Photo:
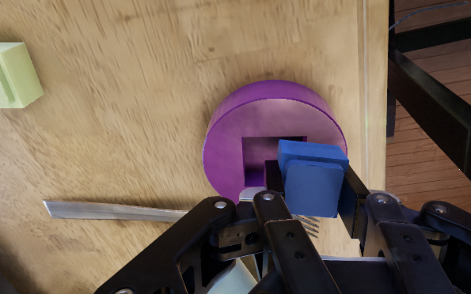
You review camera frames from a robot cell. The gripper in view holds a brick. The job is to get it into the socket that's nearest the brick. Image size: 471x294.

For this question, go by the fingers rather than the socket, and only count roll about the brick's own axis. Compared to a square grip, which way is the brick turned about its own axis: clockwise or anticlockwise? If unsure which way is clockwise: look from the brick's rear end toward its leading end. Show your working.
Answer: Across its leading end, its midline runs from [275, 167] to [333, 172]
Square in the fingers, that would run from [275, 169] to [334, 170]
So it's rolled about 5° clockwise
Answer: Clockwise
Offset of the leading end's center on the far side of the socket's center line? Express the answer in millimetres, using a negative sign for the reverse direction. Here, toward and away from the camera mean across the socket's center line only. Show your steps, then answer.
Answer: Leading end at [304, 169], socket at [274, 162]
Gap along the axis ≈ 11.1 mm
Pushed straight in, it lands at [302, 157]
Its miss has a component of 1.5 px nearer to the camera
Scale that way ≈ 1.4 px/mm
Offset = 1.5 / 1.4 = 1.1 mm
Answer: -1.1
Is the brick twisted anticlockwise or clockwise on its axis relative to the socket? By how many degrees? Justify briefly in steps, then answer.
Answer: Across its leading end, its midline runs from [275, 167] to [333, 172]
Matched to the socket, that would run from [275, 170] to [334, 169]
So it's rolled about 8° clockwise
Answer: Clockwise, 8°
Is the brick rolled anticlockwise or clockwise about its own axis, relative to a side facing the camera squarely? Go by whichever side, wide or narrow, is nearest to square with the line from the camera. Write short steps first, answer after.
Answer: Across its leading end, its midline runs from [275, 167] to [333, 172]
Square to the camera, that would run from [276, 179] to [333, 160]
So it's rolled about 27° clockwise
Answer: Clockwise
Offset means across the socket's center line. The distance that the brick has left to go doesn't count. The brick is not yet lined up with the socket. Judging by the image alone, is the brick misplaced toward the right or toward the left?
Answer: Toward the right
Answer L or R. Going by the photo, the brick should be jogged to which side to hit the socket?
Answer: L
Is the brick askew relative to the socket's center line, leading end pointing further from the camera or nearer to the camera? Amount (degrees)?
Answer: Further, 12°
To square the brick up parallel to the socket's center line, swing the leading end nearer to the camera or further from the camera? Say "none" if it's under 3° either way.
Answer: Nearer
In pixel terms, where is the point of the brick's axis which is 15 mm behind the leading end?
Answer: [309, 182]
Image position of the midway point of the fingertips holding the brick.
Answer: [304, 176]
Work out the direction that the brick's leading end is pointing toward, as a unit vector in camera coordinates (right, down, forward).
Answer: [0.02, -0.31, 0.95]
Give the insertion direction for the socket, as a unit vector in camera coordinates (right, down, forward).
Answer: [0.03, -0.51, 0.86]
